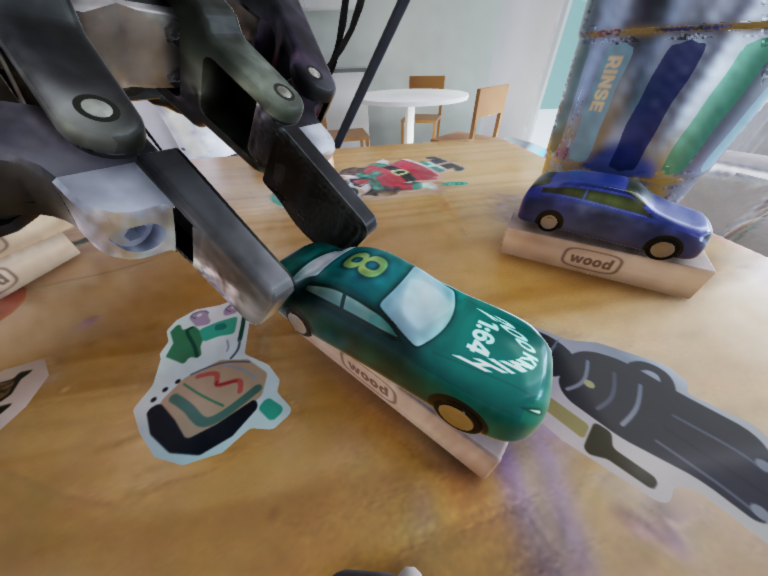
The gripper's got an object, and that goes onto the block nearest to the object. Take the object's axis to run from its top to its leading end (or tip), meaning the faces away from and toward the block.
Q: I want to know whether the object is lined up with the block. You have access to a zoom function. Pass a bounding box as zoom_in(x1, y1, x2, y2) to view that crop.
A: zoom_in(180, 116, 640, 576)
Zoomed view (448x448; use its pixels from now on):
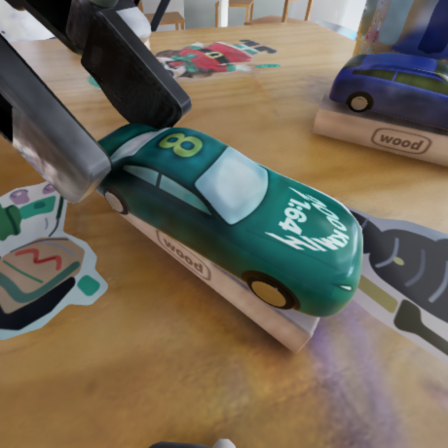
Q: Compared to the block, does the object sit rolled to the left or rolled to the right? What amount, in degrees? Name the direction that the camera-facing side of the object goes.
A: 6 degrees right
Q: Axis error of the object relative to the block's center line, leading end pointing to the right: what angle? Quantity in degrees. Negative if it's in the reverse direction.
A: -1
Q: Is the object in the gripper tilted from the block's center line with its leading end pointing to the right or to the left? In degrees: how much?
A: 1 degree left
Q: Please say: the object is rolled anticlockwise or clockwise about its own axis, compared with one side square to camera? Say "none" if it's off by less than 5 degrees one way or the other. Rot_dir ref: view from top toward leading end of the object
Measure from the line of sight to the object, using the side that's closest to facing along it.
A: Clockwise
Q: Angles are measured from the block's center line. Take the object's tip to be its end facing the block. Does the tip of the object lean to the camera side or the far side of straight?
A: It leans to the camera side, by 2°.
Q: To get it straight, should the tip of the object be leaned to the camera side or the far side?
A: Lean it 2° to the far side.
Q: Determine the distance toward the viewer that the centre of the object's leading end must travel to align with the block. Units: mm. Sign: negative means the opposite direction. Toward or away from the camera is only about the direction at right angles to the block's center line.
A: -5.5
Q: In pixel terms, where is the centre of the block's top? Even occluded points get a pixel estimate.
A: (206, 213)
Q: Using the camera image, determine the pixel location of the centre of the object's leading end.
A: (205, 215)
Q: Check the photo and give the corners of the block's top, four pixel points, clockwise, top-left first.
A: (100, 182), (152, 148), (347, 254), (311, 339)
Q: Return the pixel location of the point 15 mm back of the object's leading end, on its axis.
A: (206, 174)
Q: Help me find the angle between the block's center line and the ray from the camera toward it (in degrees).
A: 38
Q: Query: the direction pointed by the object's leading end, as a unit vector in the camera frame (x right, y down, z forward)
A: [0.00, 0.77, 0.64]
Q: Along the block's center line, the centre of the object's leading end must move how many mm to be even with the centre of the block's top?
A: 6.4 mm
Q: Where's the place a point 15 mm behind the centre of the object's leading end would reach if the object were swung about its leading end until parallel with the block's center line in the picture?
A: (205, 175)
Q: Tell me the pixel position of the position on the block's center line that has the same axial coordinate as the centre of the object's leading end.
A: (206, 200)
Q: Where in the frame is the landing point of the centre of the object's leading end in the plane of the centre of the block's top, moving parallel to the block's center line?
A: (205, 228)
